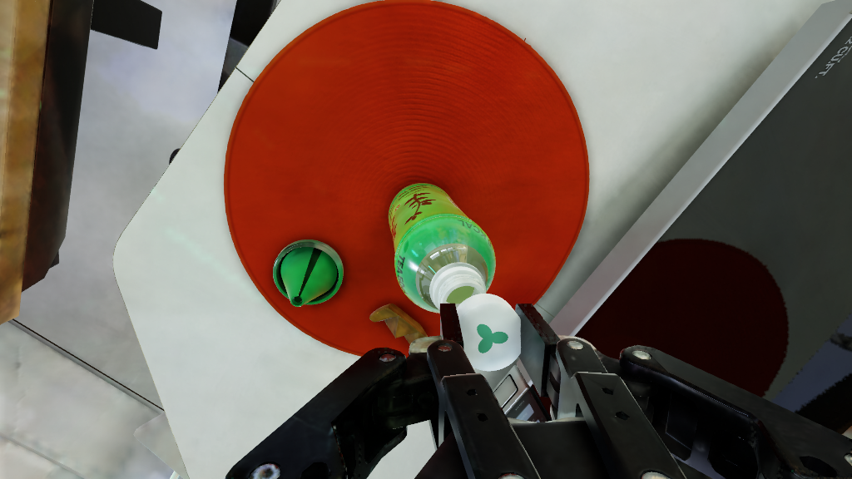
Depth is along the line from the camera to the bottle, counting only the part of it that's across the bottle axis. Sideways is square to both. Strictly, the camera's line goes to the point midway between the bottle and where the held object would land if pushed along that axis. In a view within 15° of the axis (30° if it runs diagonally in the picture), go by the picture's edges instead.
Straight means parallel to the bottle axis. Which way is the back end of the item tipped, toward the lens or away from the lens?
Toward the lens
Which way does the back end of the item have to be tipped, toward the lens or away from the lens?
Away from the lens
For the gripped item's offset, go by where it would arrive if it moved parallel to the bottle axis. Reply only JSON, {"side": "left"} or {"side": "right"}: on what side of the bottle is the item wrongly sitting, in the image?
{"side": "right"}
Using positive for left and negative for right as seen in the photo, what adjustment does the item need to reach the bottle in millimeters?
+3.6 mm
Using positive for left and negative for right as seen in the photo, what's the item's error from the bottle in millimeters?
-3.6 mm
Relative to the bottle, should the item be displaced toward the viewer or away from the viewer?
Away from the viewer
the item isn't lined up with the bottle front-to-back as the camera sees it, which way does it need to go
back, away from the camera
